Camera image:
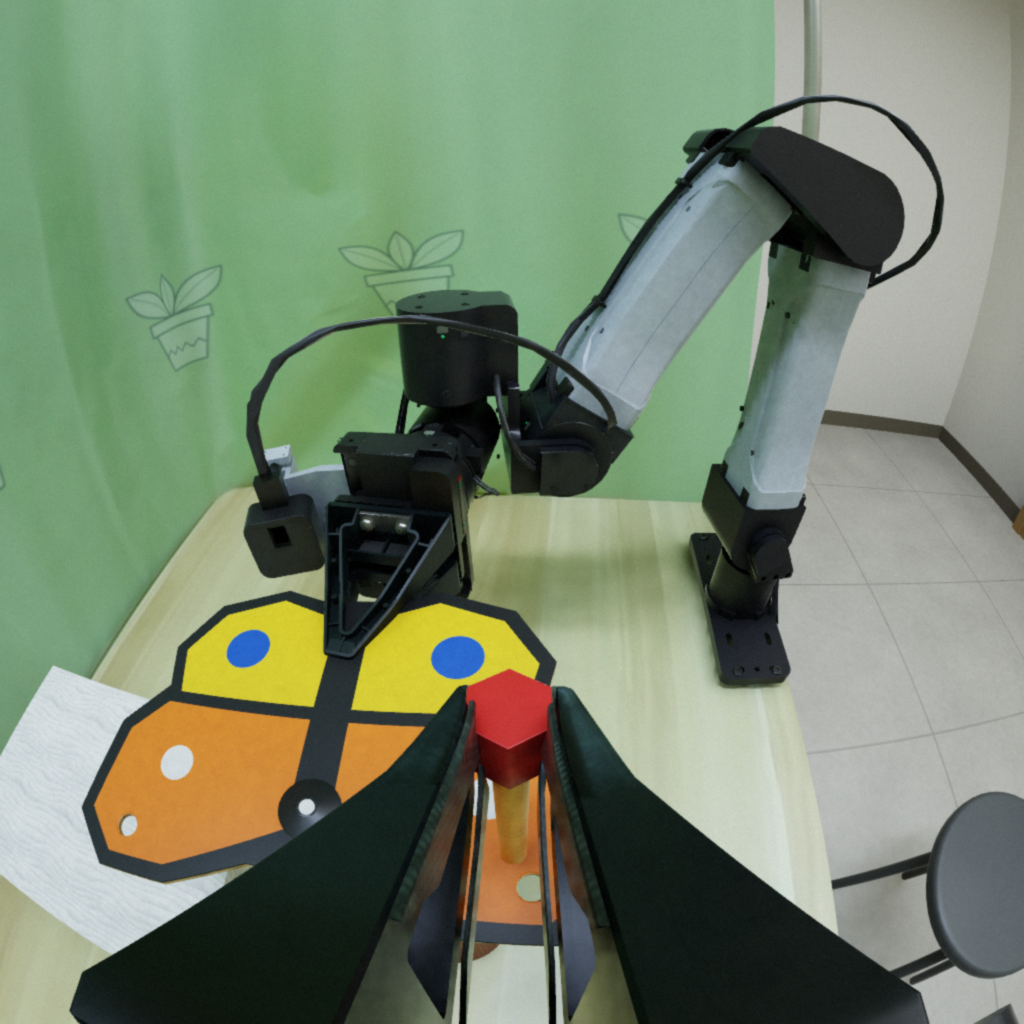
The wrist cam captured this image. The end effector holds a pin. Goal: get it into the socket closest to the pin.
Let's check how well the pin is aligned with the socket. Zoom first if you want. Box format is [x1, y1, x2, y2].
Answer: [450, 810, 570, 930]
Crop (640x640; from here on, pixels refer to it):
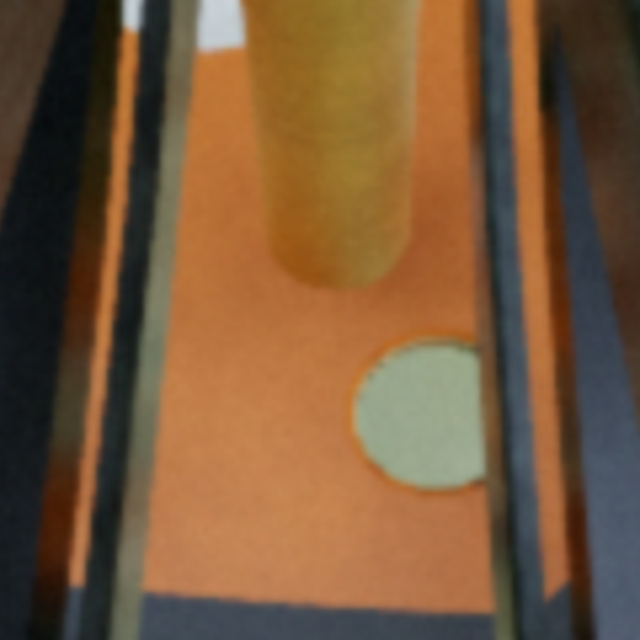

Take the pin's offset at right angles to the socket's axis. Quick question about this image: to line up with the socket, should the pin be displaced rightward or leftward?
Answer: It should be displaced rightward.

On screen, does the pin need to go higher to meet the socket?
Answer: No

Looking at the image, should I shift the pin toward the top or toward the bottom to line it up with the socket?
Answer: Shift it toward the bottom of the image.

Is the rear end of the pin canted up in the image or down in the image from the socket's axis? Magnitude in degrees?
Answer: 4 deg up

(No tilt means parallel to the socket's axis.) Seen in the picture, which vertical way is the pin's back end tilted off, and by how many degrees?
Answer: Up, 4°

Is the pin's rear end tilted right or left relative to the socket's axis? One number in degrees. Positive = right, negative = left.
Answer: 1

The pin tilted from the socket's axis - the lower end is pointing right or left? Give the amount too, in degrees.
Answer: 1 deg left

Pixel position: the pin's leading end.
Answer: (337, 233)

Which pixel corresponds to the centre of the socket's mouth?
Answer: (437, 412)

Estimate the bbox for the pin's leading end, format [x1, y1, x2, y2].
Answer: [265, 170, 409, 298]

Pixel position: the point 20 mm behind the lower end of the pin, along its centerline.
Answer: (333, 116)

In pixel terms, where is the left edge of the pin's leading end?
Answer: (264, 233)

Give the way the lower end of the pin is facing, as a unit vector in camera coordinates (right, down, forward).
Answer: [0.01, 0.83, 0.56]

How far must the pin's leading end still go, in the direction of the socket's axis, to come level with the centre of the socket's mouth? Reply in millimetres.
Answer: Can't tell exactly when looking along the axis: roughly 6 to 24 mm. A look from the side would help.

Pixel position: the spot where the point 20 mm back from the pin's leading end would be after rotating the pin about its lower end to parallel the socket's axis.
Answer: (328, 141)

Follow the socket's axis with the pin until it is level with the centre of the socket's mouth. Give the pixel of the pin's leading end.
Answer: (341, 276)
